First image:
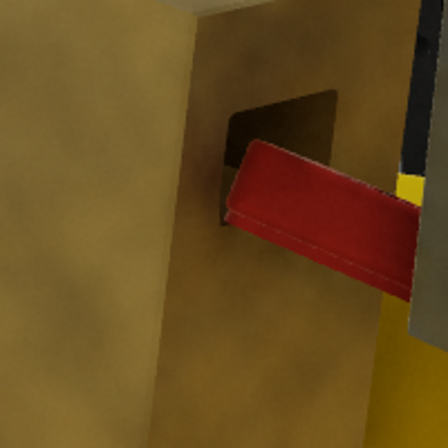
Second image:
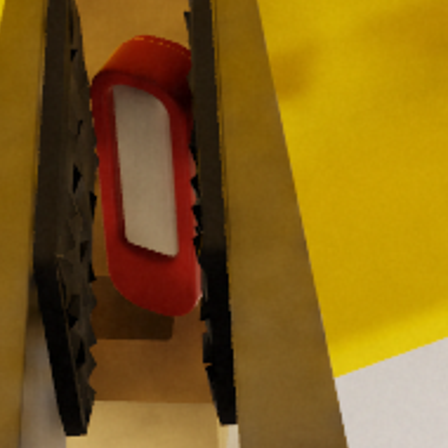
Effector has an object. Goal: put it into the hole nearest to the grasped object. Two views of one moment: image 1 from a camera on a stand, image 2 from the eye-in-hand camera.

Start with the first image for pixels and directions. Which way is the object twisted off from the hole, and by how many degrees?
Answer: Clockwise, 22°
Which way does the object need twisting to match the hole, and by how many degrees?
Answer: Counterclockwise, 22°
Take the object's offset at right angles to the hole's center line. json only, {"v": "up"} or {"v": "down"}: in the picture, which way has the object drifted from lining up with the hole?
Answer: {"v": "down"}
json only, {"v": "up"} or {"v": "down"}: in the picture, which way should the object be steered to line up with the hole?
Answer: {"v": "up"}
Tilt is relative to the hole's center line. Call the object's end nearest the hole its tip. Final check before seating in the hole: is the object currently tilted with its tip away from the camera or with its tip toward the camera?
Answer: It is tilted with its tip 2° toward the camera.
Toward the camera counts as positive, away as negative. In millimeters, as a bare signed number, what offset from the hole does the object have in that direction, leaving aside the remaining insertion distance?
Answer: 5.8
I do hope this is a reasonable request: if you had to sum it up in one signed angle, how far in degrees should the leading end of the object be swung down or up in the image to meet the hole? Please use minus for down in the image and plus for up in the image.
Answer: -3°
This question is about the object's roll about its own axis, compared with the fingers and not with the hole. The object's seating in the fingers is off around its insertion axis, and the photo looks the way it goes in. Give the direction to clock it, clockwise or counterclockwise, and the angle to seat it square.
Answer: counterclockwise, 27°
